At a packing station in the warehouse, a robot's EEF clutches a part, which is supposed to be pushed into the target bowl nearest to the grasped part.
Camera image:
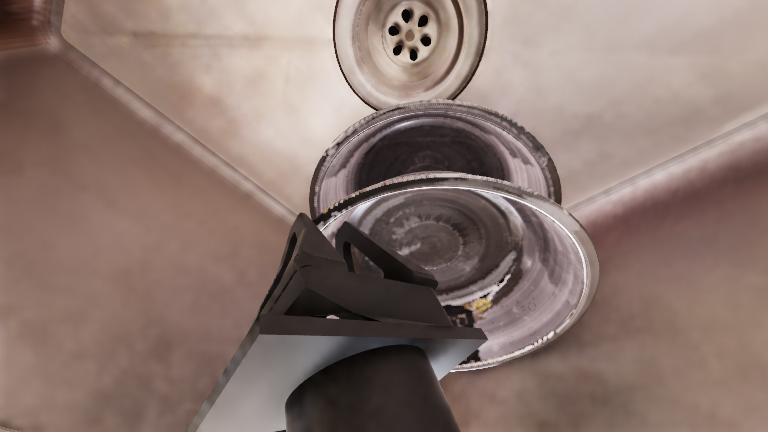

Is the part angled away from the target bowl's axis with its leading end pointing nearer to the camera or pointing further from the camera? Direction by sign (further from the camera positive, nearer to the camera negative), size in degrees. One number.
2
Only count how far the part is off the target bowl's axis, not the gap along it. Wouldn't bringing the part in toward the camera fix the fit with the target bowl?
Yes
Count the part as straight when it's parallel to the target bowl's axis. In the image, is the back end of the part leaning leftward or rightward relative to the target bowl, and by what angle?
Rightward, 2°
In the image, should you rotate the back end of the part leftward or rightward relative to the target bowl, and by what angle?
Leftward, 2°
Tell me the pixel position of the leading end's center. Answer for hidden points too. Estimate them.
(429, 245)
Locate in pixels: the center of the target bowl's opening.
(426, 225)
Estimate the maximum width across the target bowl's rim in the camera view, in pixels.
234
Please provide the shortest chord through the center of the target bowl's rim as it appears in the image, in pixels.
180
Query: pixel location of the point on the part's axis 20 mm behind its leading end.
(430, 262)
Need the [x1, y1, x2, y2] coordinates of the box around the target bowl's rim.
[317, 112, 550, 293]
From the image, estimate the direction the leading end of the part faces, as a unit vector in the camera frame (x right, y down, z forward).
[0.08, -0.60, 0.80]
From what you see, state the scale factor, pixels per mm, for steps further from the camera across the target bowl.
0.9
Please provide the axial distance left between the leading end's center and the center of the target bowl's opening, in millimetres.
5
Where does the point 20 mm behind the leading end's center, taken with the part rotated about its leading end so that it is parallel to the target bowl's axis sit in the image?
(429, 262)
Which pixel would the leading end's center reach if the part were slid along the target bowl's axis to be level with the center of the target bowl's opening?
(429, 241)
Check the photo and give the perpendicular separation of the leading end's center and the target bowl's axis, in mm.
19
